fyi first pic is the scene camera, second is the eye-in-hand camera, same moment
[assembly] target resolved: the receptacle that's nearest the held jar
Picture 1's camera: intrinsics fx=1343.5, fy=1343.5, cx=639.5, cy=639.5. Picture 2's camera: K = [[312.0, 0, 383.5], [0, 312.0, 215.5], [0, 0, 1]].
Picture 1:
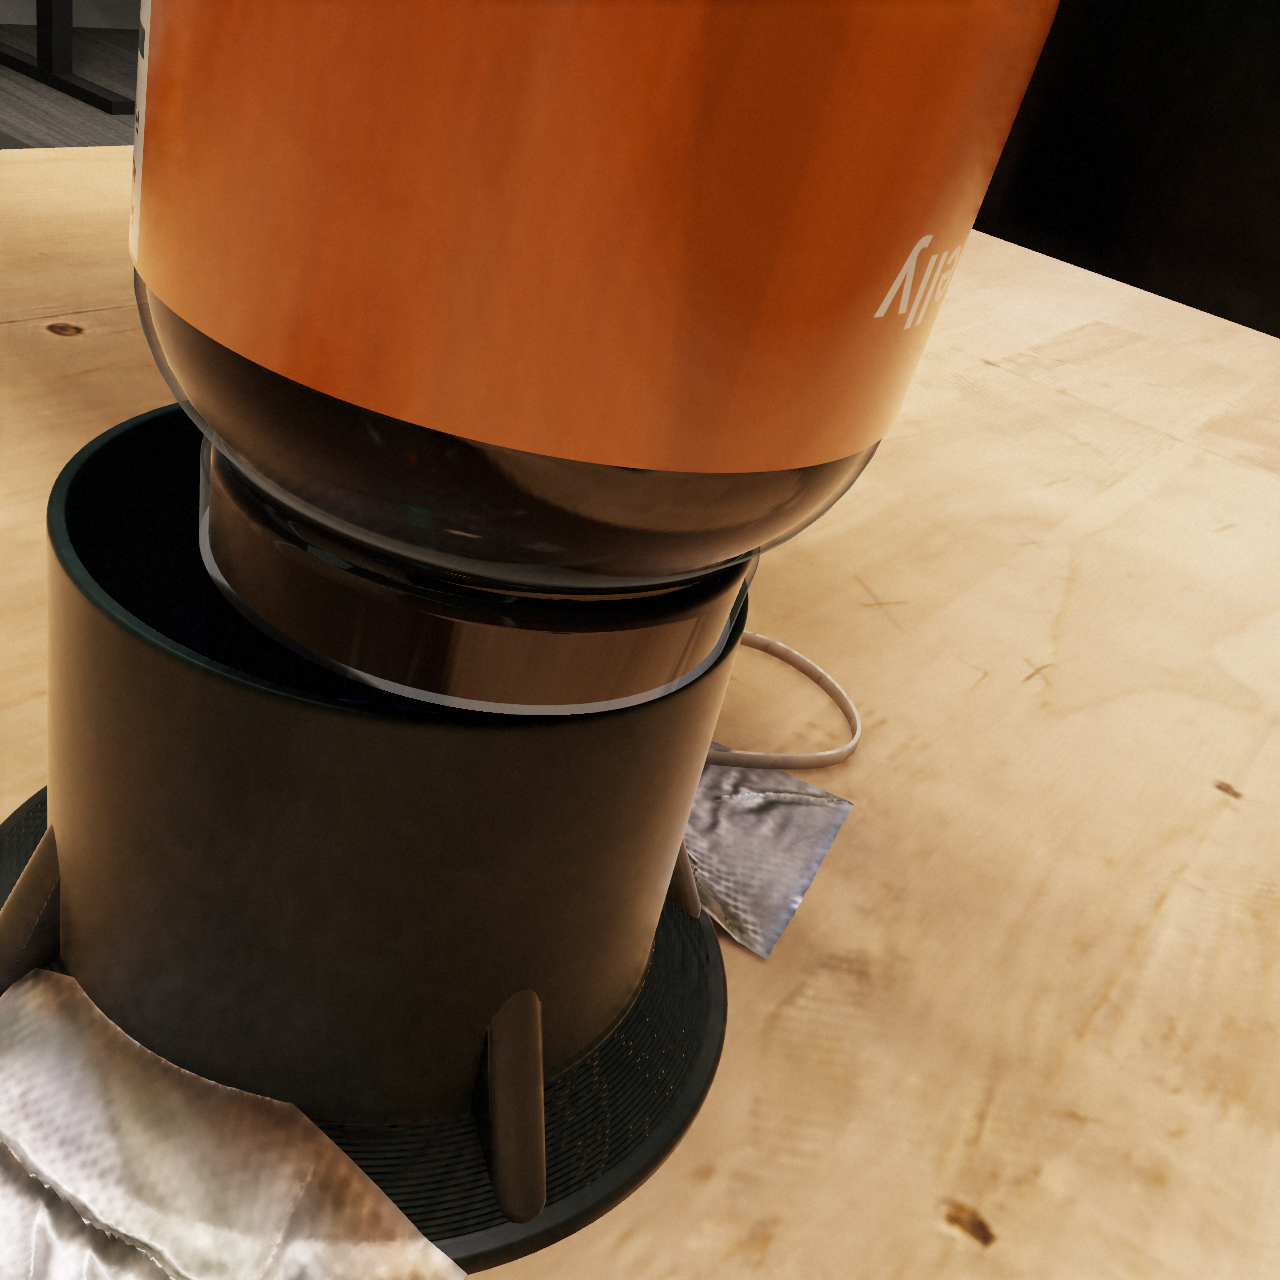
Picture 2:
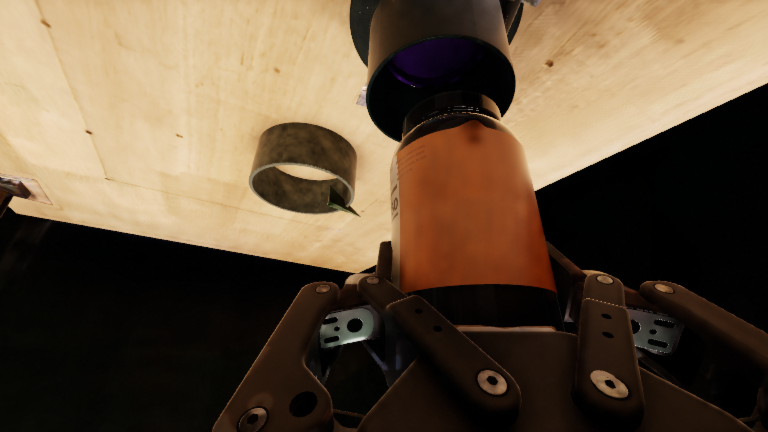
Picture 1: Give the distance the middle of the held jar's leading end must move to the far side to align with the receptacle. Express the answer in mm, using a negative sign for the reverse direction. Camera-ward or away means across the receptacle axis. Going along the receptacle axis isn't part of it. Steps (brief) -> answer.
Picture 1: leading end at (476, 559), receptacle at (419, 523)
Picture 2: leading end at (449, 128), receptacle at (438, 103)
Let g be the gap along the axis, d the offset away from picture 1's camera, and s the offset to the right in picture 1
s ≈ 6.8 mm
In picture 1 it looks -2.8 mm out along the axis: 0.89 g + 0.45 d - 0.01 s = -2.8
In picture 2 it looks 14.3 mm out along the axis: 0.71 g - 0.7 d + 0.04 s = 14.3
Solving: g = 4.7 mm, d = -15.3 mm
So: 15.3

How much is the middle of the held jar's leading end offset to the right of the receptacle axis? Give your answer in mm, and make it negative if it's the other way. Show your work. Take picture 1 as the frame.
Leading end at (476, 559), receptacle at (419, 523)
Gap along the axis ≈ 4.7 mm
Pushed straight in, it lands at (469, 597)
Its miss has a component of 61.4 px right
Scale that way ≈ 9.0 px/mm
Offset = 61.4 / 9.0 = 6.8 mm
So: 6.8

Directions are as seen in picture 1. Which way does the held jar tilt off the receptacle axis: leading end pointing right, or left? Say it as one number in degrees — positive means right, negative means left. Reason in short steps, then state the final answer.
Leading end at (476, 559)
50 mm back along its center line: (574, 65)
If it were straight, that would be at (562, 62)
The difference has a component of 12.1 px right
At about 11.51 px/mm, that's 12.1 / 11.51 = 1.1 mm
Its rear end leans asin(1.1 / 50) = 1° that way, so its leading end points left
So: -1

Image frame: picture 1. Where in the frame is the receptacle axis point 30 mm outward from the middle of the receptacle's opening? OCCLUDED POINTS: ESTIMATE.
(456, 272)

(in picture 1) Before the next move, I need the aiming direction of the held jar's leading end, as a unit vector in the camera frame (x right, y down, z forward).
[-0.23, 0.84, 0.50]

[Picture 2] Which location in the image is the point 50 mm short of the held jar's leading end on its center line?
(458, 204)

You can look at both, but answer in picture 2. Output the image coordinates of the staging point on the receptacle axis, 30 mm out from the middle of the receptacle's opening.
(440, 147)

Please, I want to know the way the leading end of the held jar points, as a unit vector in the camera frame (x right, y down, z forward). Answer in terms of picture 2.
[0.01, -0.90, 0.43]

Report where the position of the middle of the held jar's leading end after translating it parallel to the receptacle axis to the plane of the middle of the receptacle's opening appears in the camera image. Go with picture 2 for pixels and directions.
(449, 122)
